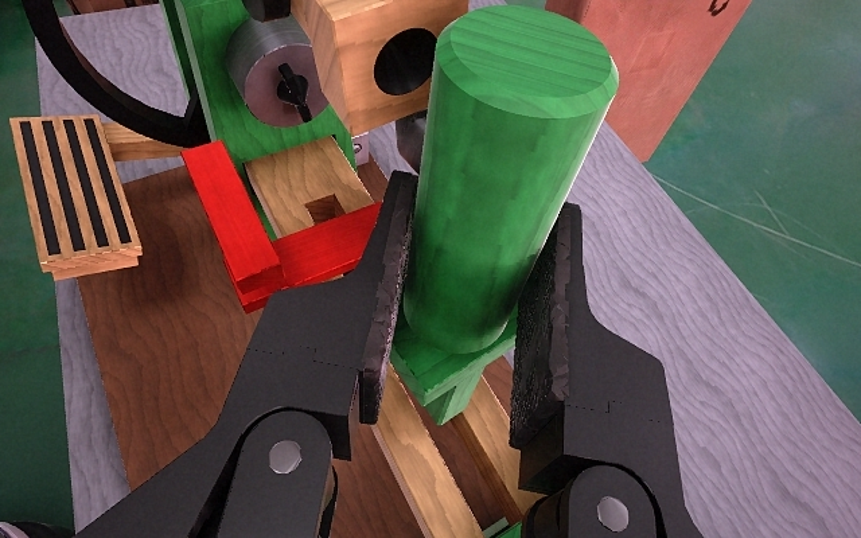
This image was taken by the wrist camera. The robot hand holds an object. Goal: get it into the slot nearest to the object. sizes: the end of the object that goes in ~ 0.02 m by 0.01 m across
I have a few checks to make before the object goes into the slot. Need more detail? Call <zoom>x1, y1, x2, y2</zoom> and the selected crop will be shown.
<zoom>260, 118, 680, 538</zoom>
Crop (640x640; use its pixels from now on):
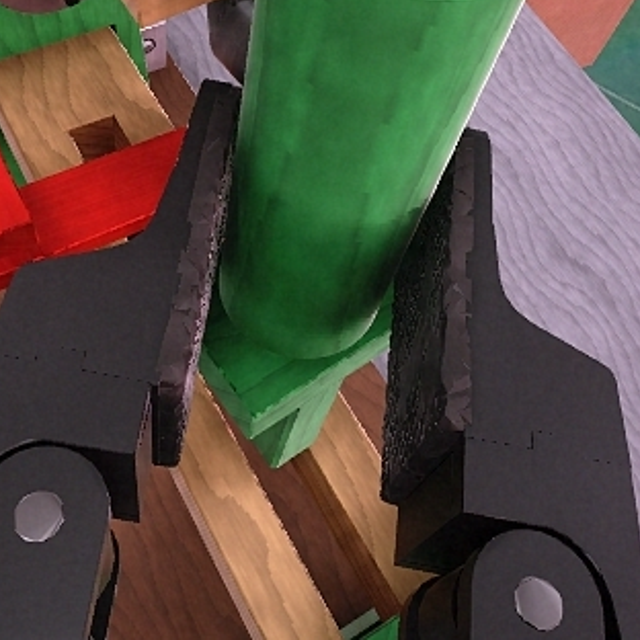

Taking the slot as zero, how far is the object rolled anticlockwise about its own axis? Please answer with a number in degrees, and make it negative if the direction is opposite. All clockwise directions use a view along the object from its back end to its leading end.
5.9

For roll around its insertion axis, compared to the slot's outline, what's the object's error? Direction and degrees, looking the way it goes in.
Counterclockwise 5.9°

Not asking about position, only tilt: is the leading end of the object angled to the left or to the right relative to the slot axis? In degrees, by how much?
left, 0.1°

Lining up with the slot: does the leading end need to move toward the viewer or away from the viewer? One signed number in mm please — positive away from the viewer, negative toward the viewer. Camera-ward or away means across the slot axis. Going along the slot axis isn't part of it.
2.0

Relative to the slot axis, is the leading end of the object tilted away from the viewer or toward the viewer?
toward

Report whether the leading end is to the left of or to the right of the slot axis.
right

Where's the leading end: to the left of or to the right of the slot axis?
right

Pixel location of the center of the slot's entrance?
(248, 403)

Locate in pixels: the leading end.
(262, 412)

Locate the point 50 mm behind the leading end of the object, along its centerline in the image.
(305, 263)

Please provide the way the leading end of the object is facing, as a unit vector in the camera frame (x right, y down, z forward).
[-0.11, 0.58, 0.81]

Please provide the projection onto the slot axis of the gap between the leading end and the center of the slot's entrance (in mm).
3.3 mm

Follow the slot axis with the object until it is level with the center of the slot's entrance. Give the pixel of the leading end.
(260, 417)
